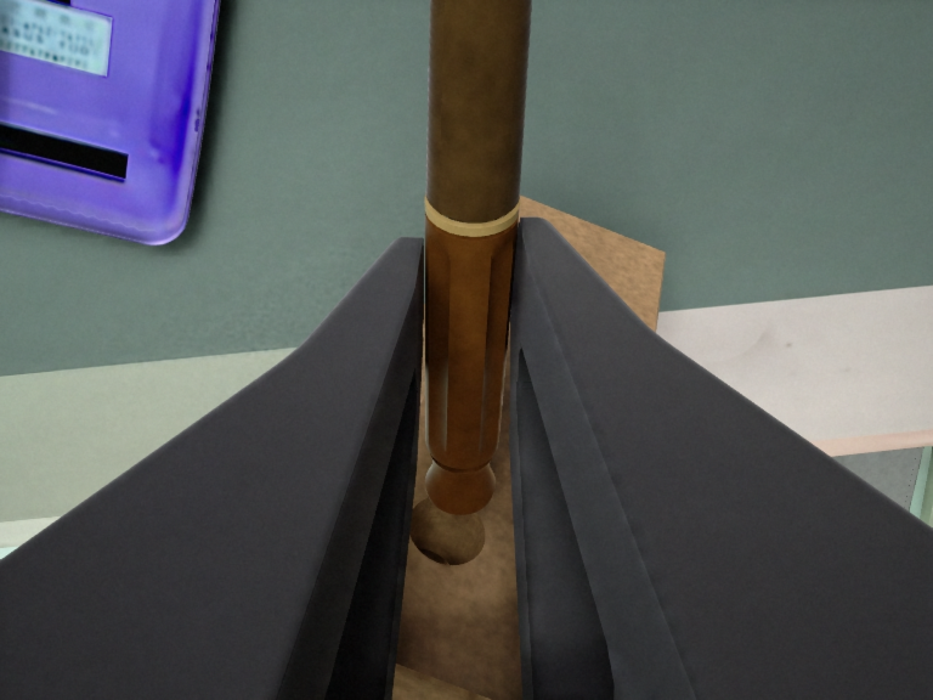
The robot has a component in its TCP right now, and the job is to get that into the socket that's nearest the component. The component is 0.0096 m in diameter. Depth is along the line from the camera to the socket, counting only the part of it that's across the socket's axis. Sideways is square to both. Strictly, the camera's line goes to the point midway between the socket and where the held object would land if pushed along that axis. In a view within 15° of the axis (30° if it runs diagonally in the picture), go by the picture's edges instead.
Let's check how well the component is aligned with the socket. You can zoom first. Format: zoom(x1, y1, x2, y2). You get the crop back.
zoom(320, 270, 660, 610)
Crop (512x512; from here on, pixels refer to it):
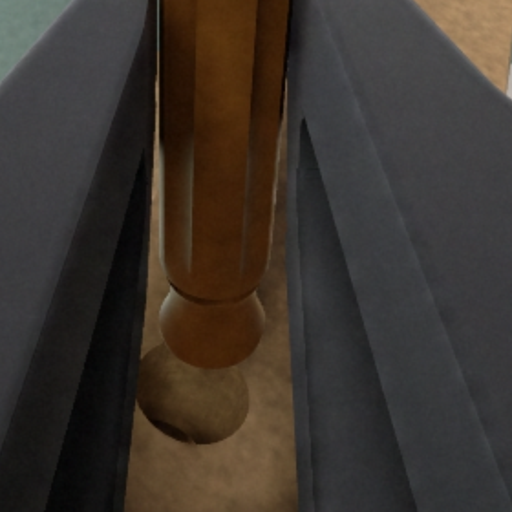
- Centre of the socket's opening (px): [192, 390]
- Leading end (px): [211, 328]
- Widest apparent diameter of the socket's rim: 120 px
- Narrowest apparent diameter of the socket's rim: 99 px
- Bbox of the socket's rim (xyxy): [133, 340, 249, 444]
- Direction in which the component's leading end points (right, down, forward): [-0.03, 0.70, 0.71]
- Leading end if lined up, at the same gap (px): [208, 356]
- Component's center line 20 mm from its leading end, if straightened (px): [279, 189]
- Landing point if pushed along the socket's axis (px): [195, 362]

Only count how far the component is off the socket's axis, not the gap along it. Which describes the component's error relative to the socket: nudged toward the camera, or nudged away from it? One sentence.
It's nudged away from the camera.

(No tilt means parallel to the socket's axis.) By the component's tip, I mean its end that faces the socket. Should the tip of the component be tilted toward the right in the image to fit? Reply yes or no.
no

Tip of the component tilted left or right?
Right
